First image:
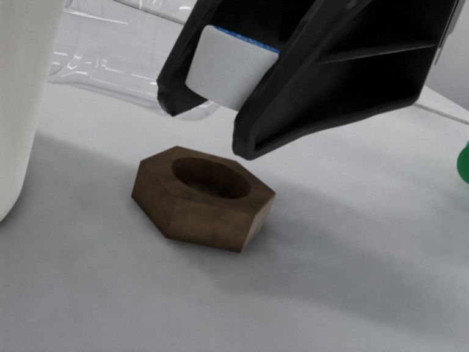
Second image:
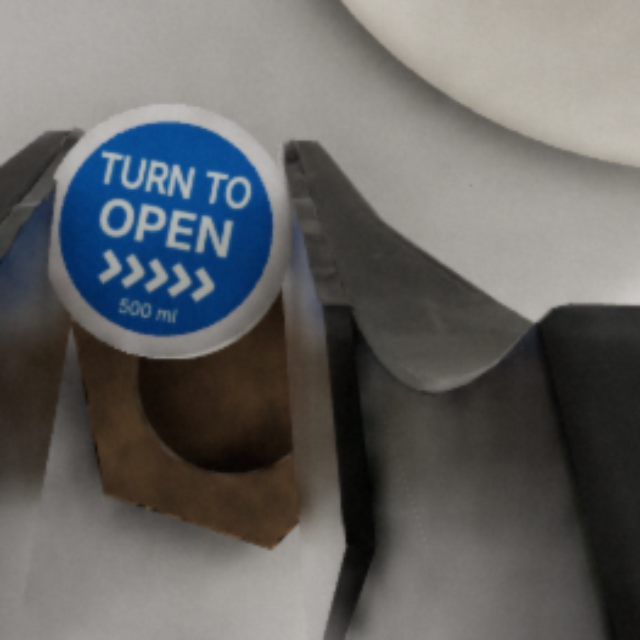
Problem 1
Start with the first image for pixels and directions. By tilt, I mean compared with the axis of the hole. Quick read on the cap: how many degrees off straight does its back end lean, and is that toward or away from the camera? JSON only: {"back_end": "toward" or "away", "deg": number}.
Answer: {"back_end": "away", "deg": 2.6}

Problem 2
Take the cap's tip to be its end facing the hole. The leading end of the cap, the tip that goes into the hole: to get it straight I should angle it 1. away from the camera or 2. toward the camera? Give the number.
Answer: 1

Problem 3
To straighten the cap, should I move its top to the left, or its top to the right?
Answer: Top to the left

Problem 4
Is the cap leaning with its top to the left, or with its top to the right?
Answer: Top to the right

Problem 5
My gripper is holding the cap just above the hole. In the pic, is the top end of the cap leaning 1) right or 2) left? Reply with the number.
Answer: 1

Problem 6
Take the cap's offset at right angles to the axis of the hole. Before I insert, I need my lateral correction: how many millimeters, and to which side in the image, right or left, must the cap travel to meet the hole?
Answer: 2 mm, right

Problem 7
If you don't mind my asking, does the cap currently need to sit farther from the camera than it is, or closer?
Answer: farther

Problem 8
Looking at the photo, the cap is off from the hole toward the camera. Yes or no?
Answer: Yes
